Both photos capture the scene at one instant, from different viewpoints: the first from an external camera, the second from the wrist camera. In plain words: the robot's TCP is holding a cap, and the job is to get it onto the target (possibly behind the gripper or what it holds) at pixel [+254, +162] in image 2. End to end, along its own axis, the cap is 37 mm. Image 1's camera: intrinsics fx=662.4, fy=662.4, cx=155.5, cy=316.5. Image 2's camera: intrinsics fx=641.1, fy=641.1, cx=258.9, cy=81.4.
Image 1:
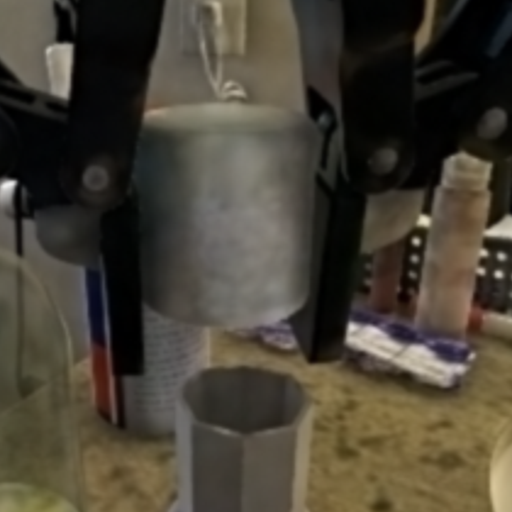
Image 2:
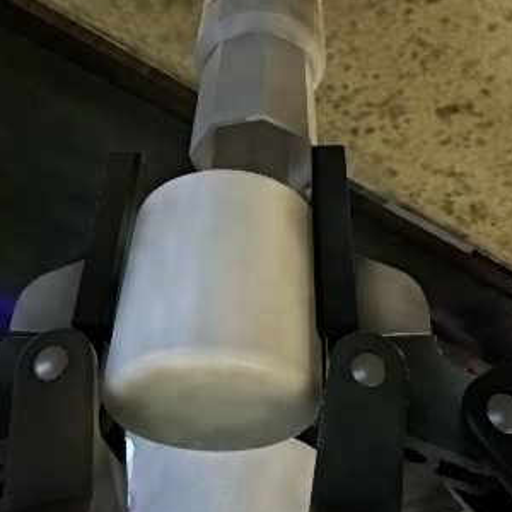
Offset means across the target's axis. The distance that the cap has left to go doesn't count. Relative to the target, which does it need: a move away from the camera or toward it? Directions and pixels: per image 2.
away
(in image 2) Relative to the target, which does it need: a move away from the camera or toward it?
away
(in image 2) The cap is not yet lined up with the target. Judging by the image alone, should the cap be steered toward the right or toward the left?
Toward the right
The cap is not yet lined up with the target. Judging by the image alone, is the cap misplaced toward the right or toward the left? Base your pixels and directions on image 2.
Toward the left
